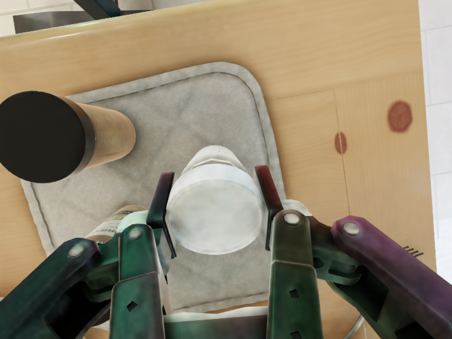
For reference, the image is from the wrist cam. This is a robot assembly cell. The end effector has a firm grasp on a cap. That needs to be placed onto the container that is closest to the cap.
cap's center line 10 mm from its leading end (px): [215, 217]
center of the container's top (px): [214, 196]
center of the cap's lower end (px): [215, 203]

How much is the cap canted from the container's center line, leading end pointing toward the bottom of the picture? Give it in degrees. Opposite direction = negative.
-22.2

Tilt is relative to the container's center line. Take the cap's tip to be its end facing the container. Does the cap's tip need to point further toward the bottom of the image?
Yes

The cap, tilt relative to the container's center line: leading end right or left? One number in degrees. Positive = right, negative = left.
0.0

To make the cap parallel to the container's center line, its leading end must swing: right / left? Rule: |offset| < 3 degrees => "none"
none
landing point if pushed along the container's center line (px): [215, 196]
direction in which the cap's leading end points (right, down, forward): [-0.05, -0.51, 0.86]
